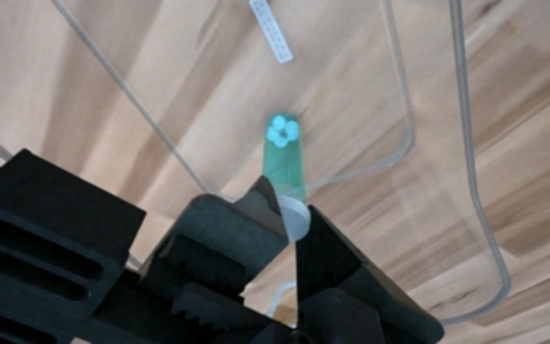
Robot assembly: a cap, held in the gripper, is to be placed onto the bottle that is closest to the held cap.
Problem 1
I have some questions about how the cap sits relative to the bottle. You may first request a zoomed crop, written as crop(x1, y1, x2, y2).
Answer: crop(250, 140, 360, 250)
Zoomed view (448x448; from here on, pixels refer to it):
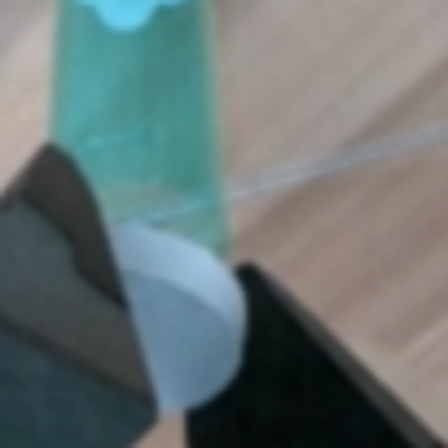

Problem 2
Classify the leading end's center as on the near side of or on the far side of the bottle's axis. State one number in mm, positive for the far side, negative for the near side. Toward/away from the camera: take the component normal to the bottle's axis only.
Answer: -3

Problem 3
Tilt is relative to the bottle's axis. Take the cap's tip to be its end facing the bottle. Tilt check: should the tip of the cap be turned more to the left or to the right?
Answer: left

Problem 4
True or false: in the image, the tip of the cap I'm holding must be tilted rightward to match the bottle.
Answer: False

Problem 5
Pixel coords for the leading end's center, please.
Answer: [130, 300]

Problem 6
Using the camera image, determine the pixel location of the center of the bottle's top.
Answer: [135, 243]

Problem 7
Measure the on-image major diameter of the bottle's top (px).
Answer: 188

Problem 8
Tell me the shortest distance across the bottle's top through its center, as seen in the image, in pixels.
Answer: 126

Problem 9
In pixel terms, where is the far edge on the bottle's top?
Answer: [135, 305]

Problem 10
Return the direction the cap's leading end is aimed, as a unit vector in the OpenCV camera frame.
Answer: [0.15, -0.68, 0.72]

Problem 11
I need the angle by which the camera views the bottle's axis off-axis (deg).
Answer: 48

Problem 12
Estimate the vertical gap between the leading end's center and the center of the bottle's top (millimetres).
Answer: 11

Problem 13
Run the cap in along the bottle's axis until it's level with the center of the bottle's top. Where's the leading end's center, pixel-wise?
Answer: [130, 229]

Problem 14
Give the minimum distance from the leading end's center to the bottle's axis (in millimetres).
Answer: 3
